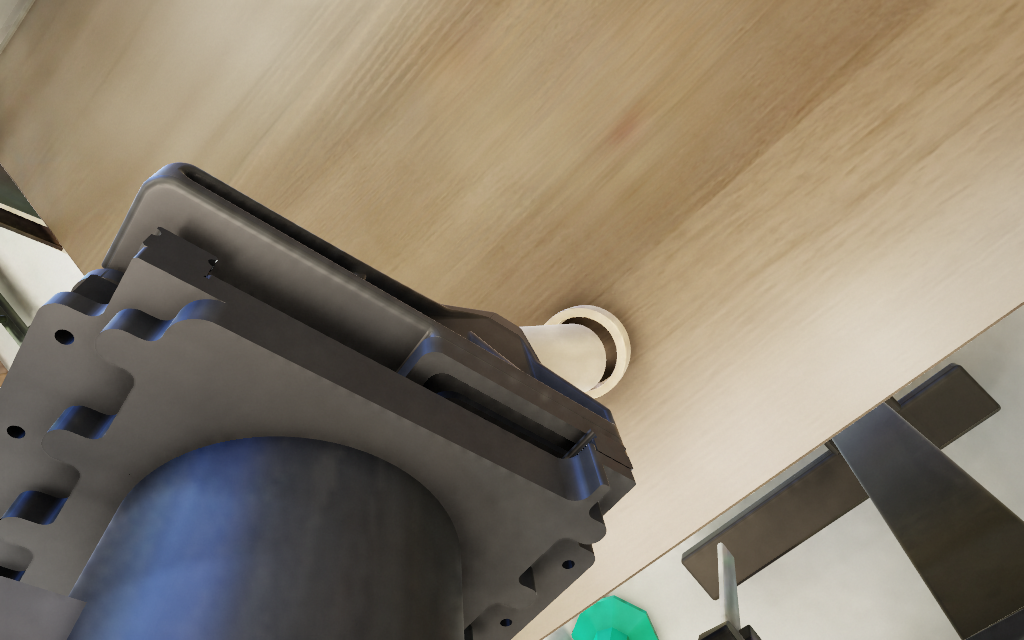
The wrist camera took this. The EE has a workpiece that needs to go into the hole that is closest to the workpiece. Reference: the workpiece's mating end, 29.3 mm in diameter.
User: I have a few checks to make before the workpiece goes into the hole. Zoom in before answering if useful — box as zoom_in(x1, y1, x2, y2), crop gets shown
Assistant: zoom_in(520, 300, 650, 430)
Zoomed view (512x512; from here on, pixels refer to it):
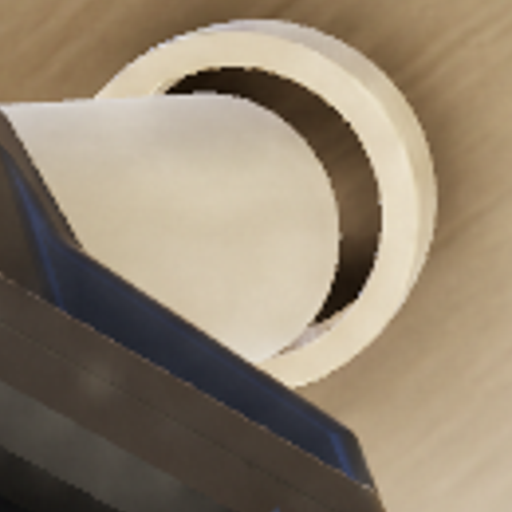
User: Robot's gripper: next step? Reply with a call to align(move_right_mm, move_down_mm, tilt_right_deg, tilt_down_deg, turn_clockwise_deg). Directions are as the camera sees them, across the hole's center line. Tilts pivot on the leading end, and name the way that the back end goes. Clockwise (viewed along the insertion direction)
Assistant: align(0.2, 0.0, 11, 4, 0)
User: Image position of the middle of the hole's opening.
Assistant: [234, 214]
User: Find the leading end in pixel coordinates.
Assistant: [210, 231]
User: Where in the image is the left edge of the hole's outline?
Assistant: [90, 207]
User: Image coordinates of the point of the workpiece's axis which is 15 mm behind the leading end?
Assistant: [152, 242]
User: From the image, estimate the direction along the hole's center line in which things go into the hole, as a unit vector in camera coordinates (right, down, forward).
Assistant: [0.30, -0.10, 0.95]
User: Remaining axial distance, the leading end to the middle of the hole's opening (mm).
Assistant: Hard to tell when looking along the axis: about 5 to 34 mm. A side view would help.
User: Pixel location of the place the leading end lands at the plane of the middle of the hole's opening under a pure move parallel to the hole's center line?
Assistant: [233, 214]
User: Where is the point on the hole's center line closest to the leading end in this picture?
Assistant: [211, 231]
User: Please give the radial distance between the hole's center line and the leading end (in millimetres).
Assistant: 0
